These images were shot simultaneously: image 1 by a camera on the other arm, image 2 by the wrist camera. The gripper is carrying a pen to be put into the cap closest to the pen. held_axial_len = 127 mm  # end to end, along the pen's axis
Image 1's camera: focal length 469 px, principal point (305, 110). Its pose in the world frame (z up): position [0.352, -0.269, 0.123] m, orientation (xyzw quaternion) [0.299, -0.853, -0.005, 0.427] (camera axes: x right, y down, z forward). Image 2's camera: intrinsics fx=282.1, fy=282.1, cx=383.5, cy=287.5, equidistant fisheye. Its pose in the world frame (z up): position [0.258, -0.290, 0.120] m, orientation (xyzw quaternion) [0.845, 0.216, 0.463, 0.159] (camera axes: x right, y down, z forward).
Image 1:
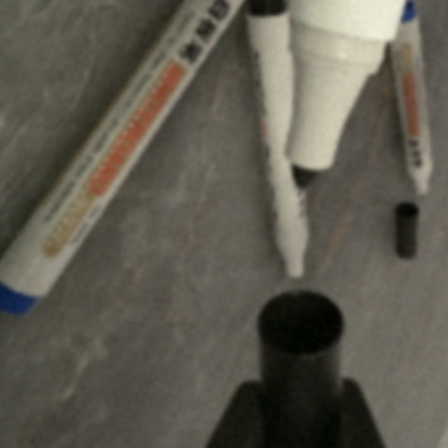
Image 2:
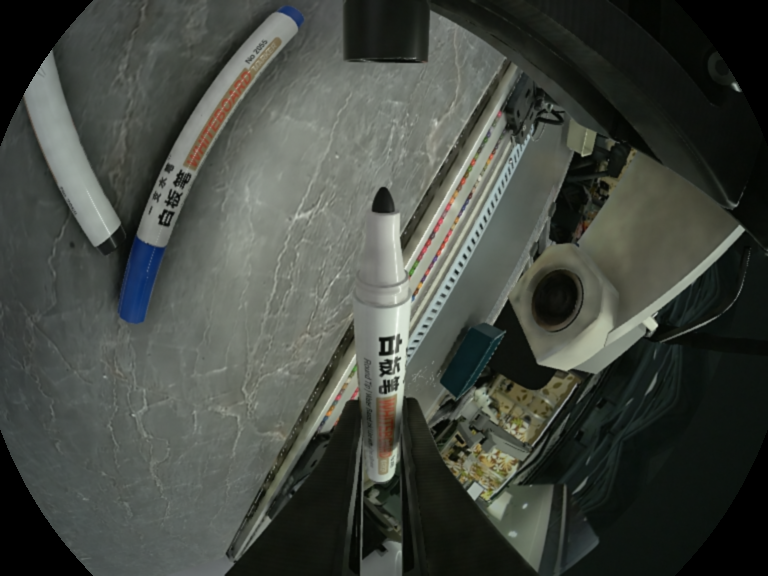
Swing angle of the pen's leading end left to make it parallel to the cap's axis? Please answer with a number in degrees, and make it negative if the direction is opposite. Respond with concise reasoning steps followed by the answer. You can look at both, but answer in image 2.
Leading end at (383, 186)
50 mm back along its center line: (381, 370)
If it were straight, that would be at (381, 342)
The difference has a component of 0.4 px right
At about 3.37 px/mm, that's 0.4 / 3.37 = 0.1 mm
Its rear end leans asin(0.1 / 50) = 0° that way
=> 0

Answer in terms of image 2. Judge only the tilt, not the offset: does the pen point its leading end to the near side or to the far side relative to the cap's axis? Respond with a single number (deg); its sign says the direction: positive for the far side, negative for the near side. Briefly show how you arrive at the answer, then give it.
Leading end at (383, 186)
50 mm back along its center line: (381, 370)
If it were straight, that would be at (381, 342)
The difference has a component of 30.3 px to the near side
At about 2.79 px/mm, that's 30.3 / 2.79 = 10.9 mm
Its rear end leans asin(10.9 / 50) = 13° that way, so its leading end points to the far side
=> 13
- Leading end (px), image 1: (300, 188)
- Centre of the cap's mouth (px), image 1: (300, 320)
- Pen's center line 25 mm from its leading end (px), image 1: (343, 15)
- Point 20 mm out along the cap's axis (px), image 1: (300, 213)
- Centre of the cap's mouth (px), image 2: (385, 60)
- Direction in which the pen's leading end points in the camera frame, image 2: [0.01, -0.86, -0.50]
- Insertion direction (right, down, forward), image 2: [0.02, -0.73, -0.68]
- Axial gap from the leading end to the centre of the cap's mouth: 24.3 mm
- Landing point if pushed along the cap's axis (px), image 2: (385, 60)
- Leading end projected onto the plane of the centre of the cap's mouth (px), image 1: (300, 320)

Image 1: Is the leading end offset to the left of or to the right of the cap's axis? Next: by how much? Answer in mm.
0.0 mm

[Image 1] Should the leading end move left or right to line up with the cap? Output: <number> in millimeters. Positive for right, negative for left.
0.0

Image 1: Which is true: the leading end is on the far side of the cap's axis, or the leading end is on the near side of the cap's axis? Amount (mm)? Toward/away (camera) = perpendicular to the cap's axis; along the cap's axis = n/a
0.0 mm
